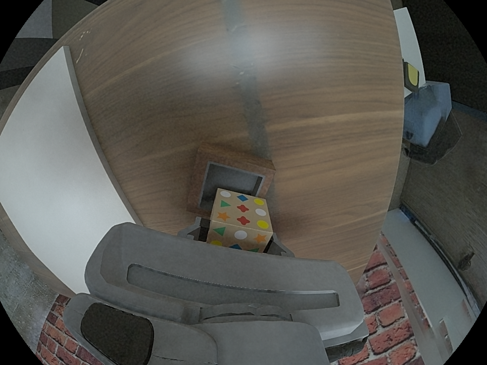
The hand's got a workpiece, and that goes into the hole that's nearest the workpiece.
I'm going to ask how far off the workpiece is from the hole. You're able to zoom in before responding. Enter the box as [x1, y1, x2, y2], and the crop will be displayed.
[180, 130, 320, 270]
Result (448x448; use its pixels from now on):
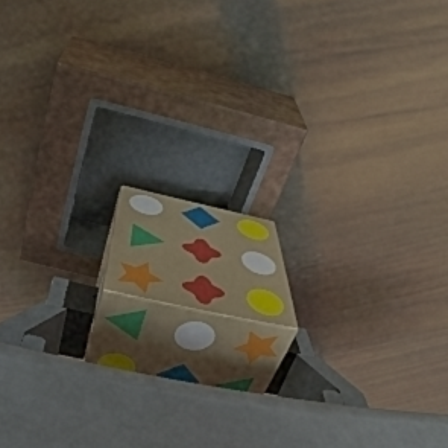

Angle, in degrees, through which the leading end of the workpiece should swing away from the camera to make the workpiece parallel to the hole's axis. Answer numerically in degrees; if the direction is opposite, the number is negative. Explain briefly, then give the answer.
Leading end at x=178, y=264
50 mm back along its center line: x=177, y=368
If it were straight, that would be at x=179, y=370
The difference has a component of 2.1 px toward the camera
At about 2.22 px/mm, that's 2.1 / 2.22 = 0.9 mm
Its back end leans asin(0.9 / 50) = 1° that way, so its leading end points away from the camera
Answer: -1

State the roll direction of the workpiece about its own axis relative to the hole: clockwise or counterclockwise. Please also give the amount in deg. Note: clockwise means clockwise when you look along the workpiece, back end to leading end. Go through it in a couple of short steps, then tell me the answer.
Across its leading end, its midline runs from x=105, y=247 to x=249, y=279
Matched to the hole, that would run from x=105, y=246 to x=249, y=280
So it's rolled about 1° counterclockwise
Answer: 1° counterclockwise

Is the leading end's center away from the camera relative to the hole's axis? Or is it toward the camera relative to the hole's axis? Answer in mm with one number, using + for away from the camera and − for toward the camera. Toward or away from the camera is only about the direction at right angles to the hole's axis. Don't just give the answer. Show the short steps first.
Leading end at x=178, y=264, hole at x=159, y=201
Gap along the axis ≈ 1.8 mm
Pushed straight in, it lands at x=178, y=261
Its miss has a component of 59.6 px away from the camera
Scale that way ≈ 2.34 px/mm
Offset = 59.6 / 2.34 = 25.5 mm
Answer: 25.5

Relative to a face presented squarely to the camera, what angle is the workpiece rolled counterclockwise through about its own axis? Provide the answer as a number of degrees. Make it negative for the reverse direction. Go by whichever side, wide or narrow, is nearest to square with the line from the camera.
-15

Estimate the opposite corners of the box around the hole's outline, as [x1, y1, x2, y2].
[63, 106, 266, 280]

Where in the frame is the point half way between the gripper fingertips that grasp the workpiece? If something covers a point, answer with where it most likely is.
x=176, y=319

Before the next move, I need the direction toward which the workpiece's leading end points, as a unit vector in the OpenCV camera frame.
[-0.03, -0.47, 0.88]

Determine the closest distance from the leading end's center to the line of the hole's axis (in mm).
26.5
